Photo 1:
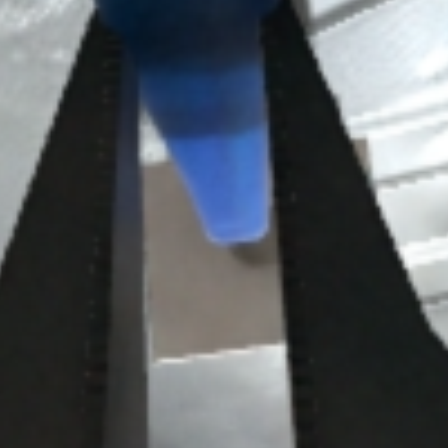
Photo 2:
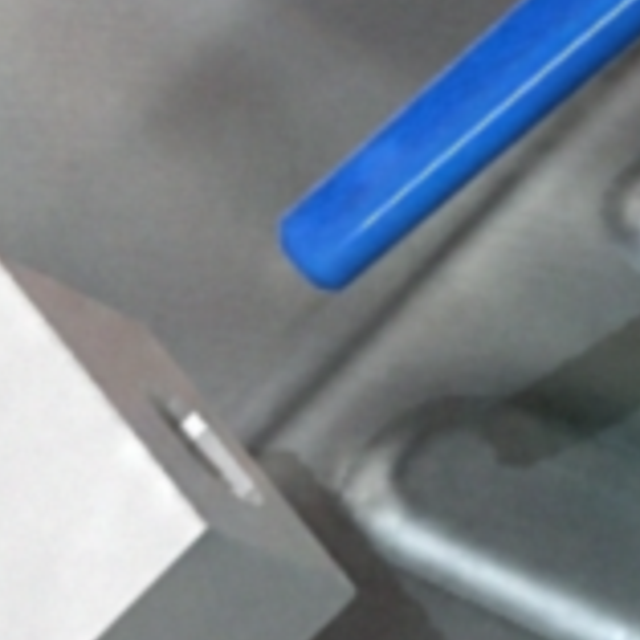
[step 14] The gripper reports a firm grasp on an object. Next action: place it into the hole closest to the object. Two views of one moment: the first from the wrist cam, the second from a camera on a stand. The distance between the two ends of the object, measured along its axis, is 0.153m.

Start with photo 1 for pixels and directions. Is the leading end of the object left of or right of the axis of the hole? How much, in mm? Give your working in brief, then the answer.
Leading end at (237,224), hole at (275,224)
Gap along the axis ≈ 17.2 mm
Pushed straight in, it lands at (241,233)
Its miss has a component of 33.6 px left
Scale that way ≈ 6.52 px/mm
Offset = 33.6 / 6.52 = 5.2 mm
Final answer: Left, 5.2 mm
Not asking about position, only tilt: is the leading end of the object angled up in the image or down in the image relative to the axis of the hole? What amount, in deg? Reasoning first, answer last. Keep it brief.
Leading end at (237,224)
50 mm back along its center line: (212,115)
If it were straight, that would be at (216,176)
The difference has a component of 62.4 px up in the image
At about 10.68 px/mm, that's 62.4 / 10.68 = 5.8 mm
Its tail end leans asin(5.8 / 50) = 7° that way, so its leading end points down in the image
Final answer: Down, 7°
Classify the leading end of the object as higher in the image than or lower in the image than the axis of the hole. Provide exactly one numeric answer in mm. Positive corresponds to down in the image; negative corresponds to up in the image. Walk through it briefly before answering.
Leading end at (237,224), hole at (275,224)
Gap along the axis ≈ 17.2 mm
Pushed straight in, it lands at (241,233)
Its miss has a component of 9.2 px down in the image
Scale that way ≈ 6.79 px/mm
Offset = 9.2 / 6.79 = 1.4 mm
Final answer: 1.4
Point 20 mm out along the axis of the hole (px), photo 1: (274,211)
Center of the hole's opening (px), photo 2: (201,442)
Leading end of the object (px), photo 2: (297,267)
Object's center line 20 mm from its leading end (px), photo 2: (463,120)
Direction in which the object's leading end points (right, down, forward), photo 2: [-0.75, 0.66, 0.03]
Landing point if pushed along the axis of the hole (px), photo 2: (165,400)
